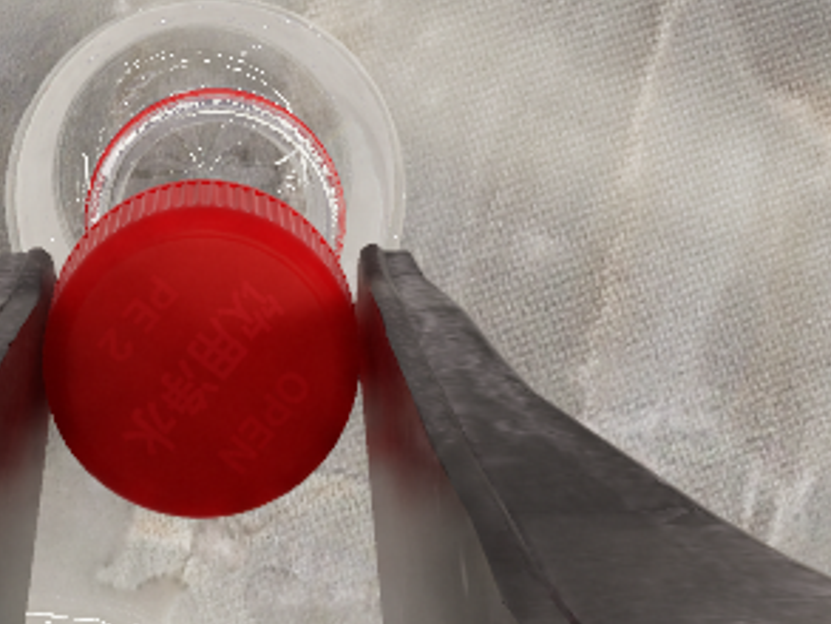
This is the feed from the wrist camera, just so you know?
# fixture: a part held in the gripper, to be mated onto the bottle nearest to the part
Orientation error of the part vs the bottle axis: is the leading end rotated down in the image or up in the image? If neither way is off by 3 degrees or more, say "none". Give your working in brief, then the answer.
Leading end at x=202, y=330
10 mm back along its center line: x=202, y=364
If it were straight, that would be at x=203, y=346
The difference has a component of 18.2 px down in the image
At about 11.76 px/mm, that's 18.2 / 11.76 = 1.5 mm
Its rear end leans asin(1.5 / 10) = 9° that way, so its leading end points up in the image
Answer: Up

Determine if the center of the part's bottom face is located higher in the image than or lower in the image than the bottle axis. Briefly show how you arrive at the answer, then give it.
Leading end at x=202, y=330, bottle at x=217, y=226
Gap along the axis ≈ 11.2 mm
Pushed straight on, it lands at x=201, y=315
Its miss has a component of 88.5 px down in the image
Scale that way ≈ 10.09 px/mm
Offset = 88.5 / 10.09 = 8.8 mm
Answer: Lower

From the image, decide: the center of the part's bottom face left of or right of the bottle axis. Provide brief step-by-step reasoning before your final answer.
Leading end at x=202, y=330, bottle at x=217, y=226
Gap along the axis ≈ 11.2 mm
Pushed straight on, it lands at x=201, y=315
Its miss has a component of 16.0 px left
Scale that way ≈ 9.94 px/mm
Offset = 16.0 / 9.94 = 1.6 mm
Answer: Left

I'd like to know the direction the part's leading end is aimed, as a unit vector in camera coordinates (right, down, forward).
[-0.03, -0.06, 1.00]

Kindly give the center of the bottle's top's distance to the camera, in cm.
15.9 cm

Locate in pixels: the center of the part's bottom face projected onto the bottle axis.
x=219, y=235

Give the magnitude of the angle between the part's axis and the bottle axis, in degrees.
9 degrees
